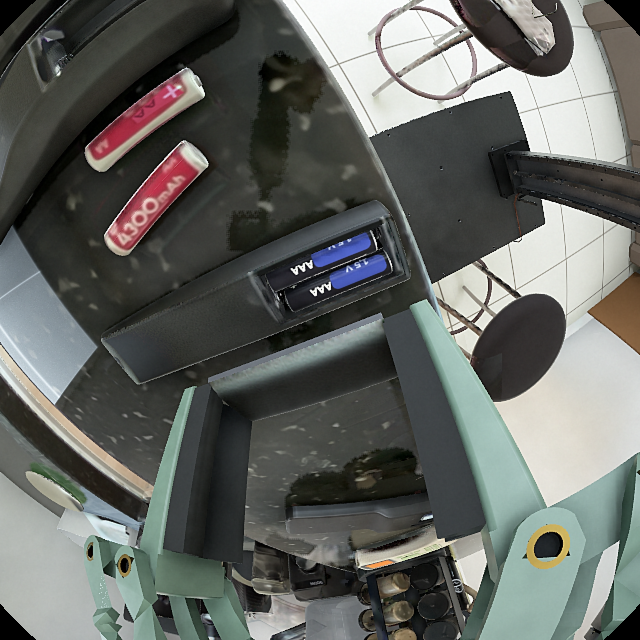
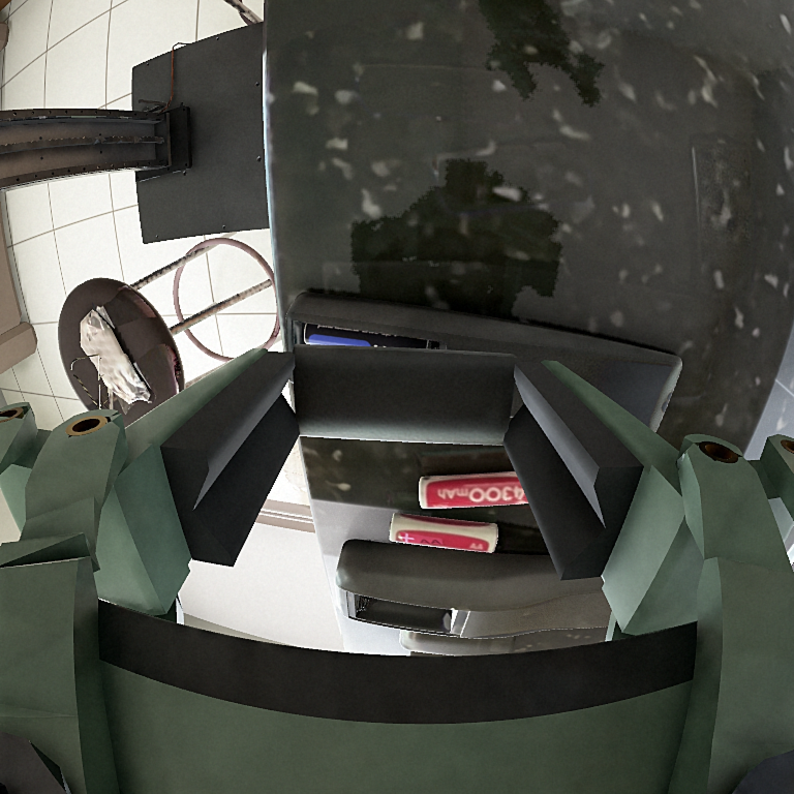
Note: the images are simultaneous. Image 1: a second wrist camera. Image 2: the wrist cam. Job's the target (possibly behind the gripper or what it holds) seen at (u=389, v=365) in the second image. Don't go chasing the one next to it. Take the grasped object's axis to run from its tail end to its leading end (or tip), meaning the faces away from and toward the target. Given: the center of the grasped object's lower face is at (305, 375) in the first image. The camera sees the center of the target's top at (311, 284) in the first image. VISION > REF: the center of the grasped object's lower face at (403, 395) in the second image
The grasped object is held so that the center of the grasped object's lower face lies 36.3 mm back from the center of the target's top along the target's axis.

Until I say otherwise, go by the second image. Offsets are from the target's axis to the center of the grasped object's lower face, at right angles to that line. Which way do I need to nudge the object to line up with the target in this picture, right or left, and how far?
Left, 7 mm
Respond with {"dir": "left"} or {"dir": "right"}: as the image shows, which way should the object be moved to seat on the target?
{"dir": "left"}
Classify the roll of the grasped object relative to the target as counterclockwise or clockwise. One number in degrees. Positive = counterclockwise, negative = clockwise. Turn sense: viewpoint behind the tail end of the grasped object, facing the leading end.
+4
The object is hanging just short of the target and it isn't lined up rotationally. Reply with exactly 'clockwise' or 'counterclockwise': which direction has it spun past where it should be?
counterclockwise
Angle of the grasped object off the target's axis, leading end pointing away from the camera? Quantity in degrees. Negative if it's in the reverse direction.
+10
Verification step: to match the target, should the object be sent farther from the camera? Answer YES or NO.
YES
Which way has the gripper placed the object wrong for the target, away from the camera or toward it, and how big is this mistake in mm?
Toward the camera, 12 mm.
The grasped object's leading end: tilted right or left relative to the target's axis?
Left
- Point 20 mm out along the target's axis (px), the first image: (315, 309)
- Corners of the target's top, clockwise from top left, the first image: (205, 292), (393, 211), (413, 279), (241, 349)
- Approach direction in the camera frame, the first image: [-0.10, -0.49, 0.87]
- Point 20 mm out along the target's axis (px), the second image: (377, 393)
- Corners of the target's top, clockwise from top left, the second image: (284, 311), (509, 343), (491, 417), (286, 385)
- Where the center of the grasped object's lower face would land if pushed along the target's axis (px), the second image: (418, 341)
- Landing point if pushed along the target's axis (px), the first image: (300, 315)
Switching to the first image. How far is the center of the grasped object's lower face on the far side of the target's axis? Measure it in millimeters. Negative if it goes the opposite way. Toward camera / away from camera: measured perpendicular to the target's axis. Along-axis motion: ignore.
+12
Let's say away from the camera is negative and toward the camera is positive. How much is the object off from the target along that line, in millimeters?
-12 mm
